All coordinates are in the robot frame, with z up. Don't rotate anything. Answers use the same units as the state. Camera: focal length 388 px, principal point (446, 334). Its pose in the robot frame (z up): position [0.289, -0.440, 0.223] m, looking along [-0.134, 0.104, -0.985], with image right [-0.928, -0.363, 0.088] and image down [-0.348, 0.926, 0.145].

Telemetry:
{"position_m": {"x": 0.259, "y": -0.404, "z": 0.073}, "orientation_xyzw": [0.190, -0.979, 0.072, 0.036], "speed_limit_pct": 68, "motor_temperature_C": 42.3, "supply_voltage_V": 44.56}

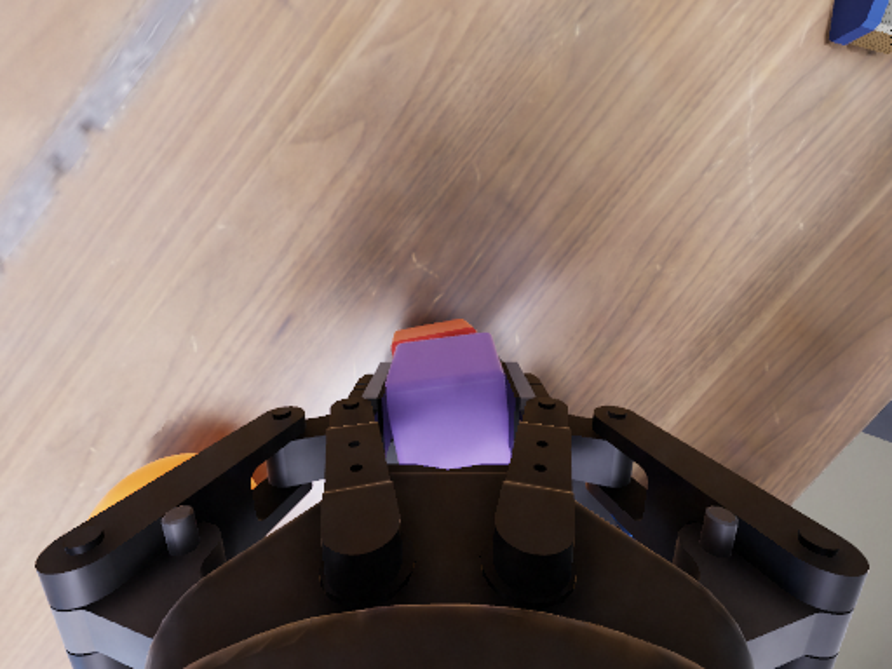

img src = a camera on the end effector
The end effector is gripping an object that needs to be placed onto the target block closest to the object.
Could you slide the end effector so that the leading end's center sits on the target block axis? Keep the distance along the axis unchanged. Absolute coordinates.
{"x": 0.261, "y": -0.401, "z": 0.073}
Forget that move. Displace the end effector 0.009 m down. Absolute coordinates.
{"x": 0.259, "y": -0.404, "z": 0.064}
